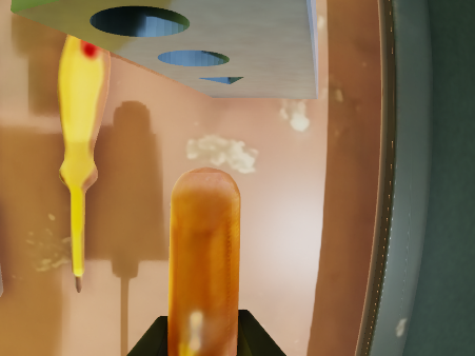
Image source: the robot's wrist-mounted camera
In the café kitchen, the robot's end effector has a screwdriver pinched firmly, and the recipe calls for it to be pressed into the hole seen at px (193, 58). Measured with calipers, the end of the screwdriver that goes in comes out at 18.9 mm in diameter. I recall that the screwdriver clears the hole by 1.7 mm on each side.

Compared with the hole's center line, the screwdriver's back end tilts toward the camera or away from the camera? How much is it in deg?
toward, 8°
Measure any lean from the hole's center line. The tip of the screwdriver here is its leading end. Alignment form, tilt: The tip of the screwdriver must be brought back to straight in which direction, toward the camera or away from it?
The tip must be brought back 8° toward the camera.
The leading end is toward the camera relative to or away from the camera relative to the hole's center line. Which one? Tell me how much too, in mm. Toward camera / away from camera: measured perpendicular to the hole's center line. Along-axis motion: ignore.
toward, 14.8 mm
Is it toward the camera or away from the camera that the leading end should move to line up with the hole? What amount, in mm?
away, 14.8 mm
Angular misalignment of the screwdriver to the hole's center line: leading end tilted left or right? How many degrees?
0°
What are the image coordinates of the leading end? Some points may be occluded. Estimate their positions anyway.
(206, 166)
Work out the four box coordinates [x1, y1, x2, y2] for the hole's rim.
[157, 50, 229, 66]
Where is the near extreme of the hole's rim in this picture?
(193, 50)
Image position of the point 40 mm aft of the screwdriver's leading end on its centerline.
(203, 312)
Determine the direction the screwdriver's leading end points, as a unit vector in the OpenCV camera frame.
[0.02, -1.00, 0.03]
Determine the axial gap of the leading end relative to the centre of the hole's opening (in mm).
32.9 mm
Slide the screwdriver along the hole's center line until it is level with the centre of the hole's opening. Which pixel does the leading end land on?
(209, 47)
